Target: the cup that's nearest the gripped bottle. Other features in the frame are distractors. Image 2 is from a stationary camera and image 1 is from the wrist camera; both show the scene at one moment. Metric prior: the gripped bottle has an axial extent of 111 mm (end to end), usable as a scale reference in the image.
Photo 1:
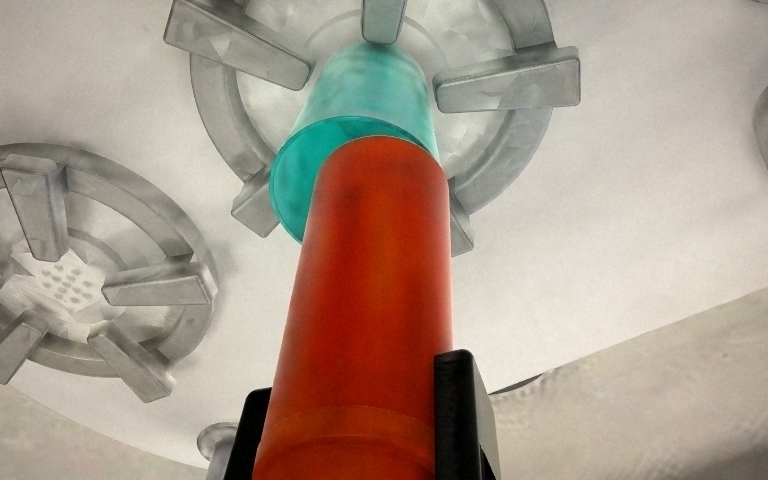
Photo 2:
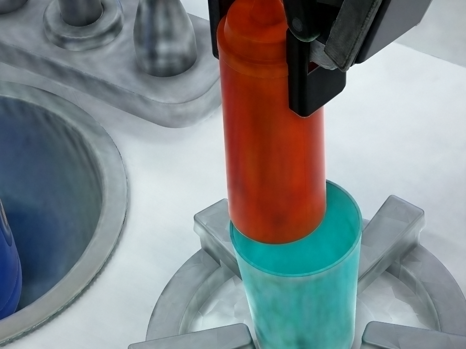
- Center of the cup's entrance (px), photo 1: [356, 196]
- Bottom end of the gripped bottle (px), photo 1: [381, 192]
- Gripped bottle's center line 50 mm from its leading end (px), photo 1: [367, 326]
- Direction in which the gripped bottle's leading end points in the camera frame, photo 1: [0.06, -0.62, 0.78]
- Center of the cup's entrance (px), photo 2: [295, 224]
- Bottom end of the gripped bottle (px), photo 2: [277, 209]
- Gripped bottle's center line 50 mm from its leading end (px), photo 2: [270, 113]
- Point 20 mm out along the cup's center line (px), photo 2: [292, 187]
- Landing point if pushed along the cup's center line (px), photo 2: [278, 214]
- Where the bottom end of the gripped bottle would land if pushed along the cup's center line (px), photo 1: [382, 185]
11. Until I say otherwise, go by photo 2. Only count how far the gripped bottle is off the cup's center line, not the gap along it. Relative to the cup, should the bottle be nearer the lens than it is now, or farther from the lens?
Nearer
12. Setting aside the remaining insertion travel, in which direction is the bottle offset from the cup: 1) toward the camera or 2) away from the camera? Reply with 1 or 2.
2
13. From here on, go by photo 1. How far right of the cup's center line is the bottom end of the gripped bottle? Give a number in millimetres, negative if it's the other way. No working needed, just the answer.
+7
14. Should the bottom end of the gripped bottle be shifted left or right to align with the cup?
Left
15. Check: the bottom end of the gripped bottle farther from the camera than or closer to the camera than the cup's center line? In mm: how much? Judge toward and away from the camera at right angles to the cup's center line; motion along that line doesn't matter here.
Closer, 5 mm
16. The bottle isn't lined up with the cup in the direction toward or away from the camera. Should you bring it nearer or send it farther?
Farther
